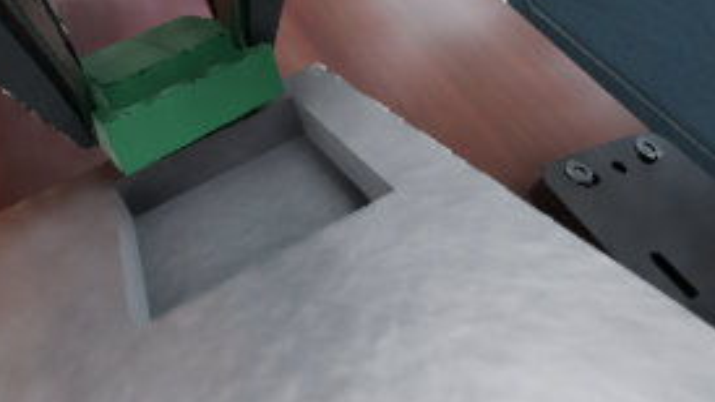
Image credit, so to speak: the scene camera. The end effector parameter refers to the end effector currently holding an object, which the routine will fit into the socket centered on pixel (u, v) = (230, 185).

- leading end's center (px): (177, 110)
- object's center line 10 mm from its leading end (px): (159, 63)
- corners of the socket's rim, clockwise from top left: (112, 182), (292, 96), (395, 190), (130, 331)
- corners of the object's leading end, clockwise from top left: (83, 126), (212, 65), (286, 92), (125, 177)
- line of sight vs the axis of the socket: 57°
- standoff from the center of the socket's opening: 4 mm
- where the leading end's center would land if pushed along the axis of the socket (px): (184, 125)
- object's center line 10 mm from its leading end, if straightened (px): (156, 65)

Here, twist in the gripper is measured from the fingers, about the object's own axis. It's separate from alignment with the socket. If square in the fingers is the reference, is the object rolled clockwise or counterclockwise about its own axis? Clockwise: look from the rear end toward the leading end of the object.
counterclockwise

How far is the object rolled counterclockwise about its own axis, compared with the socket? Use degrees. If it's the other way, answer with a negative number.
13

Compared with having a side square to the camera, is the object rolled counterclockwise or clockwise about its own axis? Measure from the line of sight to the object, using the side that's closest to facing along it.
counterclockwise

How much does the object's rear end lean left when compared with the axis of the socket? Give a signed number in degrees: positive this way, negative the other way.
-3

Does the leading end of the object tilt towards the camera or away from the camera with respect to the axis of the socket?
towards

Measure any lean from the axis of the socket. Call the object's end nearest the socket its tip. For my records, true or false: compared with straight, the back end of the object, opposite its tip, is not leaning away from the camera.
False

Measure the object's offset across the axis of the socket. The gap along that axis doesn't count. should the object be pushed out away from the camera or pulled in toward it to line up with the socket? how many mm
pulled in toward the camera, 27 mm

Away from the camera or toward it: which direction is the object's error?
Away from the camera.
